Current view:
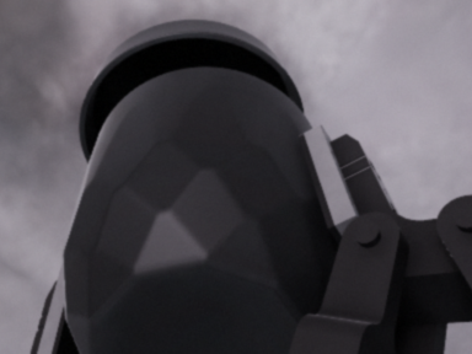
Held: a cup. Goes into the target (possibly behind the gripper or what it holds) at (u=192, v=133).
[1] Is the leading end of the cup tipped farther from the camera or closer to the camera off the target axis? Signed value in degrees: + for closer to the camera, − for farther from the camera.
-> -8

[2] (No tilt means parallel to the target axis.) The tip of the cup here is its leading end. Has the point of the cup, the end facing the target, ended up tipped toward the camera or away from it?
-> Away from it

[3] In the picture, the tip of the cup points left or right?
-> right

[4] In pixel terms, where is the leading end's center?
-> (207, 173)

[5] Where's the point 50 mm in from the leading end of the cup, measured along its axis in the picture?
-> (202, 292)

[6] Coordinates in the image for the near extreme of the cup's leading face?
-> (201, 66)

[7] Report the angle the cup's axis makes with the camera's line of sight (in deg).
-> 33 degrees

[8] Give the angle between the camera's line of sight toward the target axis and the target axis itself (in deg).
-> 37 degrees

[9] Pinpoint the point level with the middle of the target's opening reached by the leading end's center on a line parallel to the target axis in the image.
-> (203, 131)

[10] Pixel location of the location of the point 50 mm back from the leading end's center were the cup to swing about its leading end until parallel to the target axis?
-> (218, 313)
